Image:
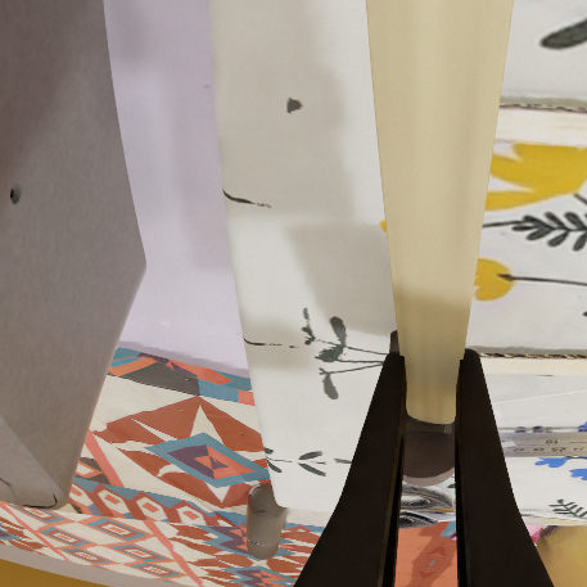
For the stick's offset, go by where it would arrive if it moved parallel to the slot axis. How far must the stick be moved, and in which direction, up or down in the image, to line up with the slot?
1.6 mm down
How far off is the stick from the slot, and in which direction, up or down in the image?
1.6 mm up
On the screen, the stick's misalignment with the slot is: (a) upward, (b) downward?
(a) upward
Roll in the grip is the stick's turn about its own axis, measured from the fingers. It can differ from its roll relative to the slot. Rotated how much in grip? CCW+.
-8.4°
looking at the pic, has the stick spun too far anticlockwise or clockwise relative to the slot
clockwise
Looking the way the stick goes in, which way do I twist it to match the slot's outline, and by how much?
Counterclockwise, 7.6°
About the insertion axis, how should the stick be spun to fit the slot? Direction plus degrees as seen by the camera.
CCW 7.6°
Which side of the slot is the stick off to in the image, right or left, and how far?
Right, 2.5 mm
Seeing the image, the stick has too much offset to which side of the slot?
The right
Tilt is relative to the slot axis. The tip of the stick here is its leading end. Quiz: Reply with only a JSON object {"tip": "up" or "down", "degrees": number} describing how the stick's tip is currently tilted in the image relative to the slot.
{"tip": "down", "degrees": 6.7}
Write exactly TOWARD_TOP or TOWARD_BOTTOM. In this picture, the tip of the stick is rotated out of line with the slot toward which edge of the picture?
TOWARD_BOTTOM
